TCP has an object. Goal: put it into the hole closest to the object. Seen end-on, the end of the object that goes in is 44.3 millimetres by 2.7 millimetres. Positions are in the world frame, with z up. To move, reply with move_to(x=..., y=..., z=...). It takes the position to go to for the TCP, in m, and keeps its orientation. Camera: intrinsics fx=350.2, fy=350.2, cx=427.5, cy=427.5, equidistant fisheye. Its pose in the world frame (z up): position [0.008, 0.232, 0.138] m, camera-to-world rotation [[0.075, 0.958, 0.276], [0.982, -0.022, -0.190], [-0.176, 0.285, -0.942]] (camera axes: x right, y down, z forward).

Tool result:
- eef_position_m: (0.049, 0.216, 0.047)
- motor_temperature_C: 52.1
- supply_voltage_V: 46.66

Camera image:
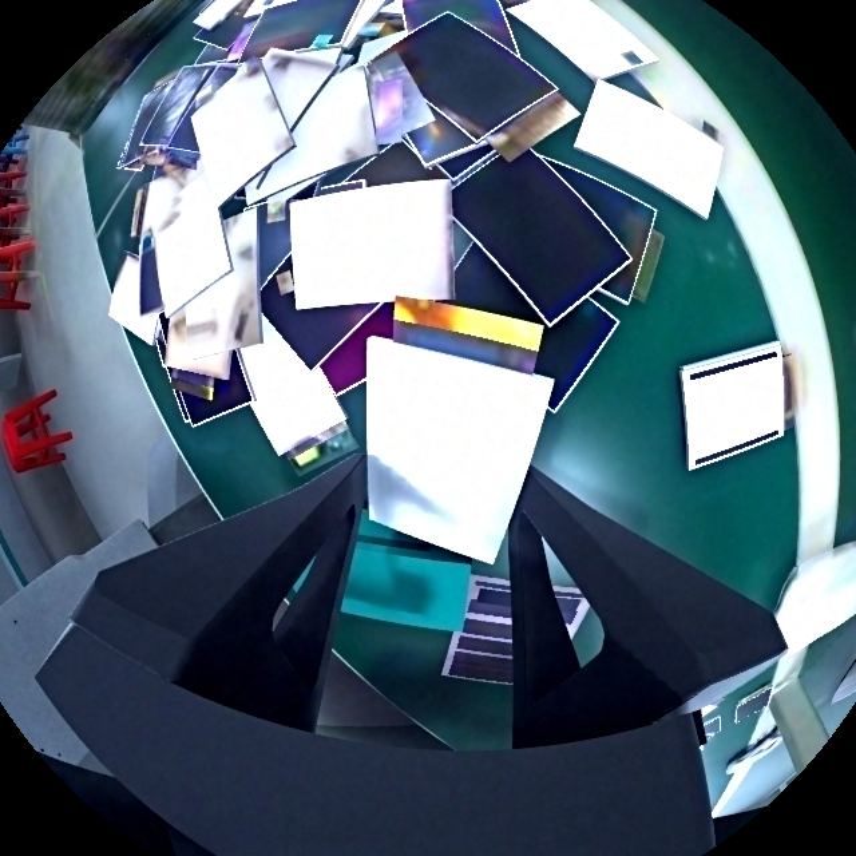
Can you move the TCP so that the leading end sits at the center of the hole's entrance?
move_to(x=0.055, y=0.192, z=0.040)
